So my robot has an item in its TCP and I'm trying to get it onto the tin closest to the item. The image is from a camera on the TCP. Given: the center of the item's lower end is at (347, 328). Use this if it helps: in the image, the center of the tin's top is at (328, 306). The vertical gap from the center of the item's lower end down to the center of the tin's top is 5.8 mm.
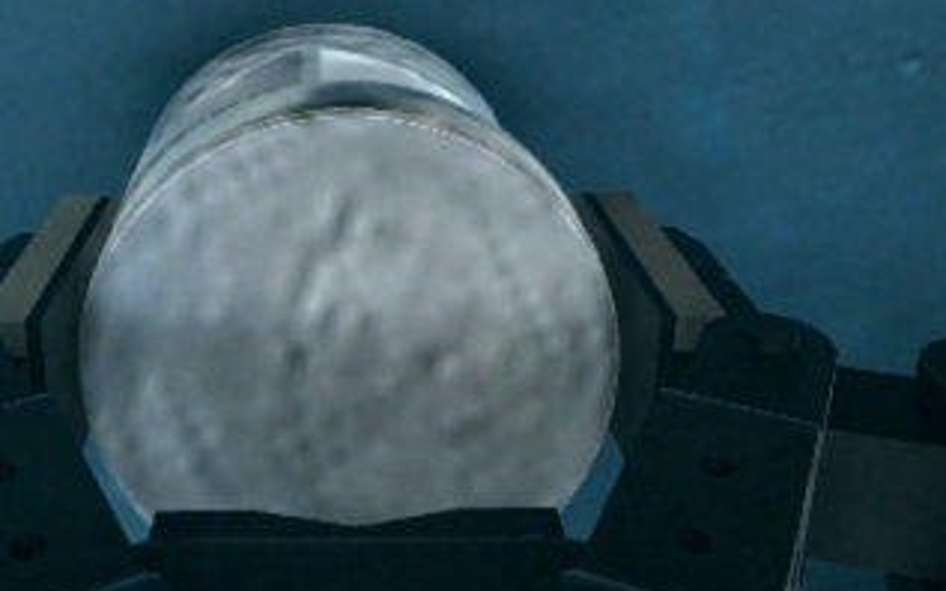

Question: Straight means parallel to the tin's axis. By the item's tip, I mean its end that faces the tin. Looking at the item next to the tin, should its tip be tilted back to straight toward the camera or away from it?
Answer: Its tip should be tilted back toward the camera.
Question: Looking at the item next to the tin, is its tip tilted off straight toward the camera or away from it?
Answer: Its tip is tilted off away from the camera.
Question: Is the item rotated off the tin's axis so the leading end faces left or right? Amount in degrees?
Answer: 0°
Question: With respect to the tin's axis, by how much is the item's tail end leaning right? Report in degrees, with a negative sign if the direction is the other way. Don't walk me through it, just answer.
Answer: 0
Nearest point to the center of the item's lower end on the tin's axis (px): (328, 327)
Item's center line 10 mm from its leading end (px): (349, 362)
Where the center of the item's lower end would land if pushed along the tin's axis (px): (346, 307)
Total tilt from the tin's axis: 5°
